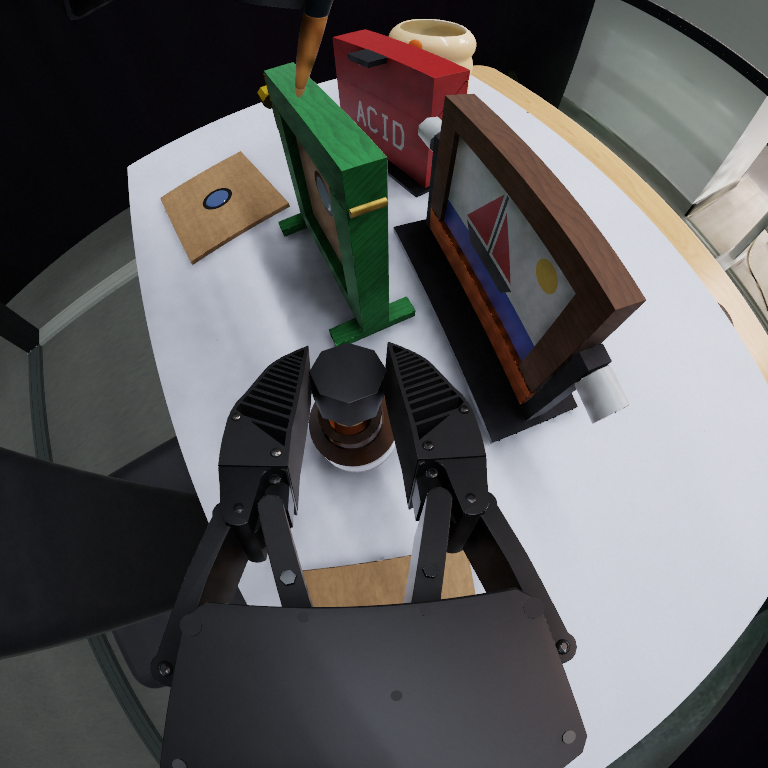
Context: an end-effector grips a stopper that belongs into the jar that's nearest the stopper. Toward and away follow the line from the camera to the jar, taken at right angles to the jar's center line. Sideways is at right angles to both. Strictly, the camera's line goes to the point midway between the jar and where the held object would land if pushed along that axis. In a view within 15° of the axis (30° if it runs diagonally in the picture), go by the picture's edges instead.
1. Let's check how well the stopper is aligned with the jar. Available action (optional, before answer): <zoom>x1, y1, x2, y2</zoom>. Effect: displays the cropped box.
<zoom>310, 340, 450, 480</zoom>
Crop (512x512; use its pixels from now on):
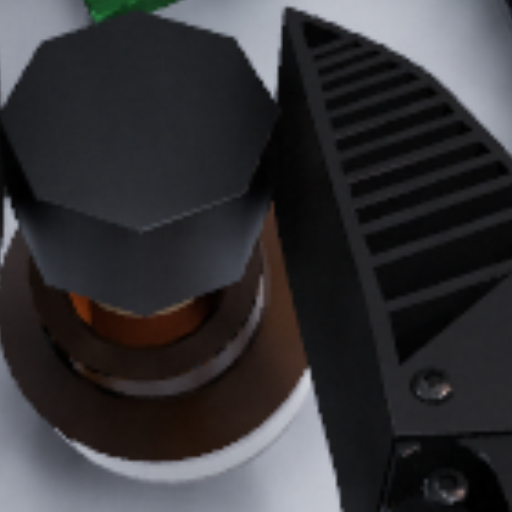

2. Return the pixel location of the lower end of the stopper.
(143, 253)

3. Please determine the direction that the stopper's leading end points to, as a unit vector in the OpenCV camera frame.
[-0.06, 0.60, 0.80]

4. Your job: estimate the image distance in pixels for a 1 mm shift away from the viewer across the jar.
6.7

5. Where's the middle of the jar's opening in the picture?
(143, 265)

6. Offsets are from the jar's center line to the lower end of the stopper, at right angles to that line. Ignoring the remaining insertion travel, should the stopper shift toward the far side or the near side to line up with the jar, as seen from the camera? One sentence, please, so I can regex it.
It should shift toward the far side.

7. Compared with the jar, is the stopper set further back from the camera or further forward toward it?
Further forward

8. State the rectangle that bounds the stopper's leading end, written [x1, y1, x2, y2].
[65, 190, 220, 320]

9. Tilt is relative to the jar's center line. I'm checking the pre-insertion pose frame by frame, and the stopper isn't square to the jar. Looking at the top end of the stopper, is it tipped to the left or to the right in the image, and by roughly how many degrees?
To the right, about 10°

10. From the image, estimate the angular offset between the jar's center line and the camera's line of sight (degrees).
17

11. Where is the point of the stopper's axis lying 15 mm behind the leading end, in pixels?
(141, 185)

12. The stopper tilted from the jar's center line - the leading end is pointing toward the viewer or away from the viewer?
toward

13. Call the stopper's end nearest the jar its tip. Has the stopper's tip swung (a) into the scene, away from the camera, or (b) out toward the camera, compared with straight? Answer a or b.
b

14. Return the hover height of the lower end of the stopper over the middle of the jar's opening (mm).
19.8

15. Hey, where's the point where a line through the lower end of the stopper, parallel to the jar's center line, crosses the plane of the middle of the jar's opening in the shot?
(157, 291)
